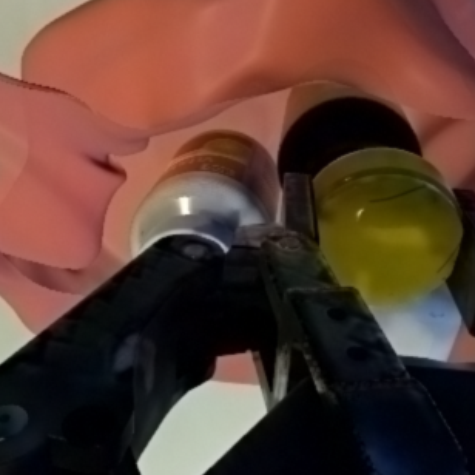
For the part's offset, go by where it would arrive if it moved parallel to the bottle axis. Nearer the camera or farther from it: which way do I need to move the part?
Farther from it.

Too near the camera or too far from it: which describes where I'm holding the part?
Too near the camera.

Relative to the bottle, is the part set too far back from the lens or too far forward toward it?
Too far forward toward the lens, 3.9 mm.

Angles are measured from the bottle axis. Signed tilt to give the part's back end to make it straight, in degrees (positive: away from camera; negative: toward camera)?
-11°

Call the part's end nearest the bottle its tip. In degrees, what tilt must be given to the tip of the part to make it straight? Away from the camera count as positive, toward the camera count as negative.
+11°

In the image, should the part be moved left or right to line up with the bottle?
Left

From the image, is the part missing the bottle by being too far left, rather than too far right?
No

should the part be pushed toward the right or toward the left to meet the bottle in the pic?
toward the left
